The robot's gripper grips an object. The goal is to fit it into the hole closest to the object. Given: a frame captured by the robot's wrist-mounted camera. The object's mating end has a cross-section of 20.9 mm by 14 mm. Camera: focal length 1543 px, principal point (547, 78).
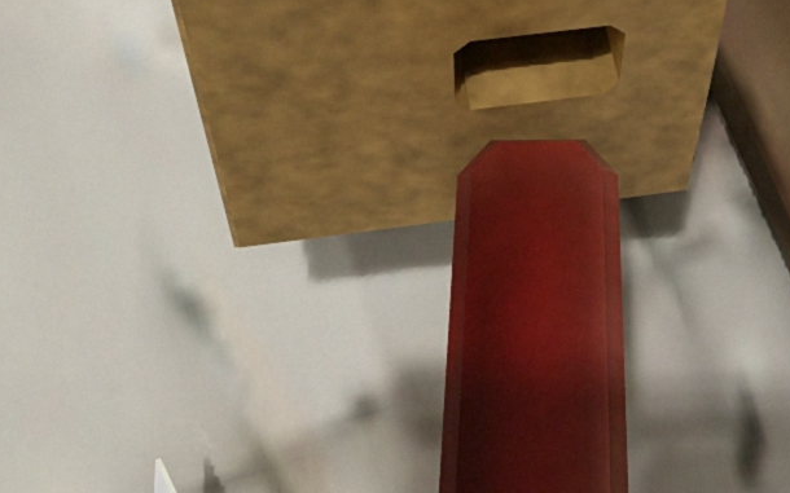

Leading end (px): (539, 163)
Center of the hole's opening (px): (538, 68)
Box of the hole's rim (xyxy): [453, 23, 626, 111]
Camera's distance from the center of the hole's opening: 19.8 cm
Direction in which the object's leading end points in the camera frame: [0.01, -0.73, 0.68]
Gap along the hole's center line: 5.6 mm
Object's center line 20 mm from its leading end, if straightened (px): (565, 295)
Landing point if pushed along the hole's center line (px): (532, 129)
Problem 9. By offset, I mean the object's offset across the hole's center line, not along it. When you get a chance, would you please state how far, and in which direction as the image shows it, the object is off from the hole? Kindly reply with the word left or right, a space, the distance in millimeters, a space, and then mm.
left 2.4 mm
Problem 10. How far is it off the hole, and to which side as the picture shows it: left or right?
2.4 mm to the left
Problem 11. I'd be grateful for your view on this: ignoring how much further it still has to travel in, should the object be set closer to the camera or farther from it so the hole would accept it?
closer
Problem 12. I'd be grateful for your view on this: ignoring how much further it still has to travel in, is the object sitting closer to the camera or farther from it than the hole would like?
farther
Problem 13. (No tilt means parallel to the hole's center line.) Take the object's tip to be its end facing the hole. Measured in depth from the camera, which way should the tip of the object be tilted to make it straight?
Toward the camera
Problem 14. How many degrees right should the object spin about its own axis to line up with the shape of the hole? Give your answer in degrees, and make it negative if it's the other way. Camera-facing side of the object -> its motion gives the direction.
2.5
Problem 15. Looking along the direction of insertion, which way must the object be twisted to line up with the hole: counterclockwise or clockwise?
clockwise
